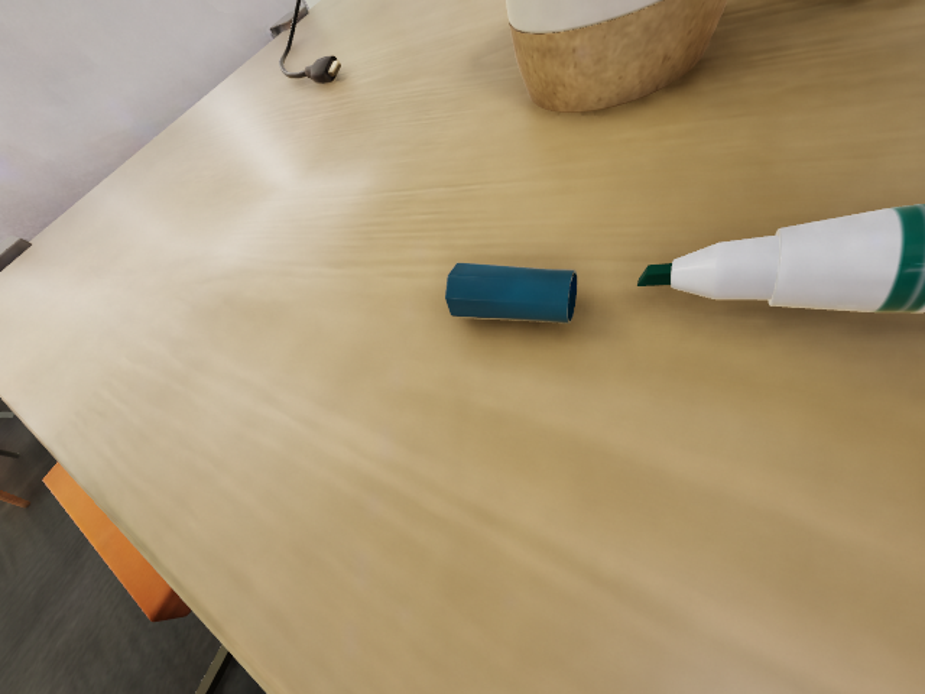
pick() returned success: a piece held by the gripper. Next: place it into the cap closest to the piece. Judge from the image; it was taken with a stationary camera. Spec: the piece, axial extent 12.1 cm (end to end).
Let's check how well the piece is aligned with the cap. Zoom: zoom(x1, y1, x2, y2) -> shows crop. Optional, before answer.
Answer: zoom(550, 130, 830, 410)
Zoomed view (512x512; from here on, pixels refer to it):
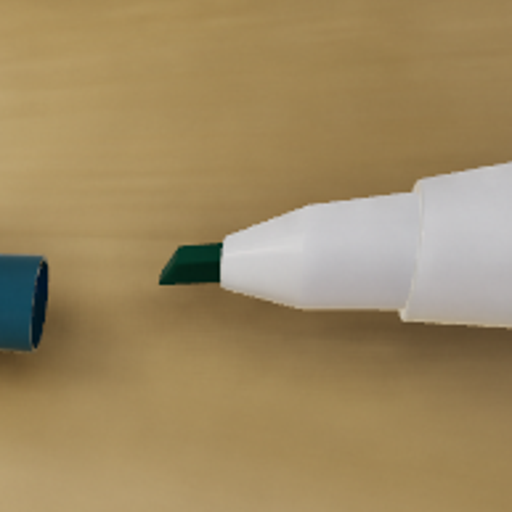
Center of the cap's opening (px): (40, 305)
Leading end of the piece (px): (158, 271)
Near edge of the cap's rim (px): (32, 306)
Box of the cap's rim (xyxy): [31, 260, 48, 349]
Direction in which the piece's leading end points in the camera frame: [-0.79, -0.07, 0.61]
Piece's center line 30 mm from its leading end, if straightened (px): (456, 279)
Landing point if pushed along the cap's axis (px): (45, 268)

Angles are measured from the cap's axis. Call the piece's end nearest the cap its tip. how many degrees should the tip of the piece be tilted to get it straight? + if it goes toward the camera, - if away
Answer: +11°

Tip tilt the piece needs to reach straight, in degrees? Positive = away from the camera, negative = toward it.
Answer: -11°

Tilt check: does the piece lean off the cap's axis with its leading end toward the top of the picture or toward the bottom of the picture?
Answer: Down

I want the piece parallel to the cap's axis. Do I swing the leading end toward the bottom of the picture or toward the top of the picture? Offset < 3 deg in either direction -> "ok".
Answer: Up
